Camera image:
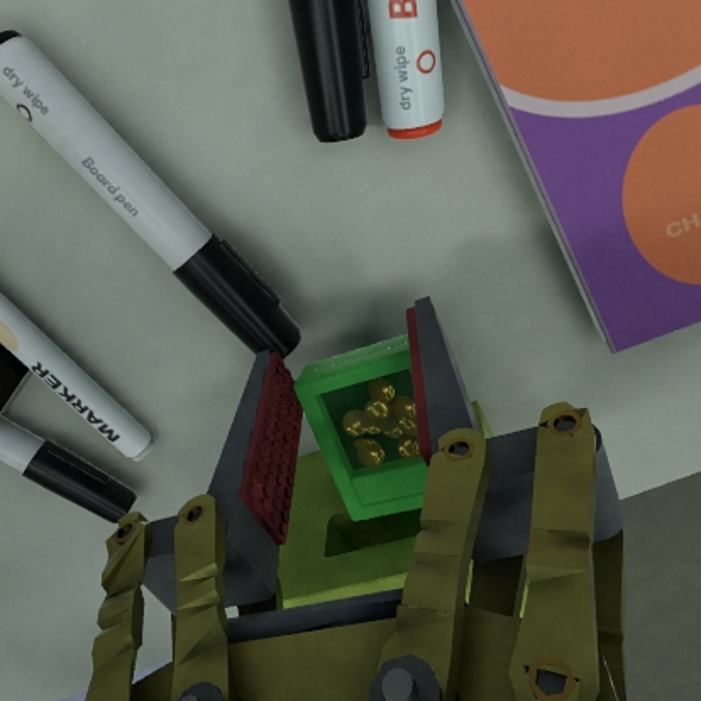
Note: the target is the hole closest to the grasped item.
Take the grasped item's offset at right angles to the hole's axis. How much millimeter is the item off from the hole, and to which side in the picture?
13.5 mm to the right
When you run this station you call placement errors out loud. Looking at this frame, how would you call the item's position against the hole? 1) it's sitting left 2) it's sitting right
2
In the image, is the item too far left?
No
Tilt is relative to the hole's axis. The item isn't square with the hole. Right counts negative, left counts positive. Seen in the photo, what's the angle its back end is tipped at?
-7°
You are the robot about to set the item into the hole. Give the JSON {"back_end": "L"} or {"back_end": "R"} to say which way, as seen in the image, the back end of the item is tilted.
{"back_end": "R"}
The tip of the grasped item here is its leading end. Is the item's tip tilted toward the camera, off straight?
Yes.
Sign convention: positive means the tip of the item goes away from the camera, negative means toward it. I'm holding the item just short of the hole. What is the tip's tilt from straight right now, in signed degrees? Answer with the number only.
-8
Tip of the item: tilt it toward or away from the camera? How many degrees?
Away, 8°
